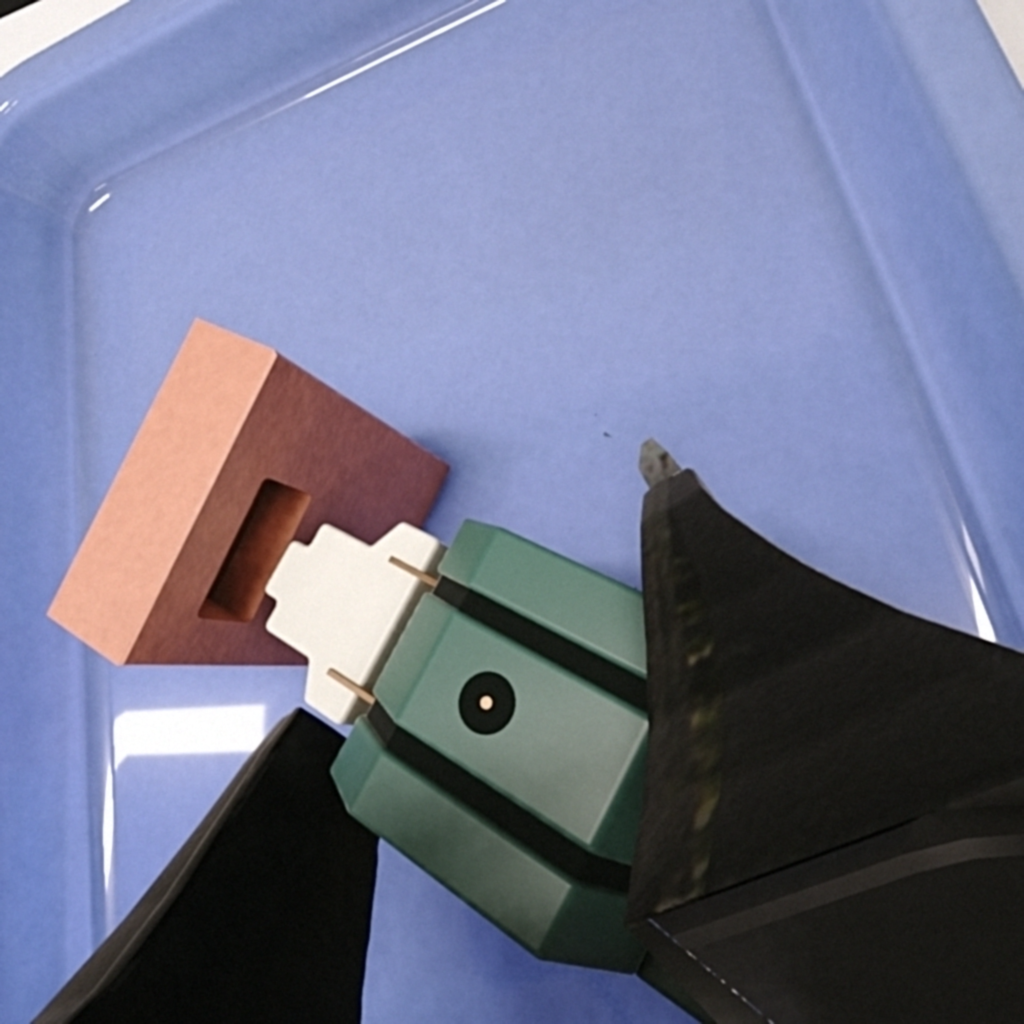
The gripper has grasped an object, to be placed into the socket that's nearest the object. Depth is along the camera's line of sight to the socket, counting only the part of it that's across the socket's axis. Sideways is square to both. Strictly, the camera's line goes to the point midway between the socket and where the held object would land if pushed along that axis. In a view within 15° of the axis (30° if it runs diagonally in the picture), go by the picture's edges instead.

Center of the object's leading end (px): [291, 570]
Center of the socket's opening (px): [257, 553]
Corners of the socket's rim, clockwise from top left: [264, 476], [312, 495], [250, 622], [195, 617]
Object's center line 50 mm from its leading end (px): [527, 709]
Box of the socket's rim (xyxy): [195, 476, 312, 622]
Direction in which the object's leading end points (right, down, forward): [-0.82, -0.36, 0.45]
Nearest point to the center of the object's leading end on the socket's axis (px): [282, 567]
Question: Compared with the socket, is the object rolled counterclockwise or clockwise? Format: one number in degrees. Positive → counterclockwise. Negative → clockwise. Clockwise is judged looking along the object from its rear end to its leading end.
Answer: -5
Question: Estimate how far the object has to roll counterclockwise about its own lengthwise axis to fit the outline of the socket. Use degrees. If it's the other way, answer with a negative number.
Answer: +5
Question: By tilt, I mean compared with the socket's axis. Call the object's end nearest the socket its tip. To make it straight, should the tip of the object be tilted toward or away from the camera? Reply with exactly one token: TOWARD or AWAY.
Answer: TOWARD
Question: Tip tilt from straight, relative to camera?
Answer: 5° away from the camera.
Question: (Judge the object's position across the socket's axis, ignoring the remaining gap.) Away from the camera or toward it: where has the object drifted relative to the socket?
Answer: Away from it
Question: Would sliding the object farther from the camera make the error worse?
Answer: Yes
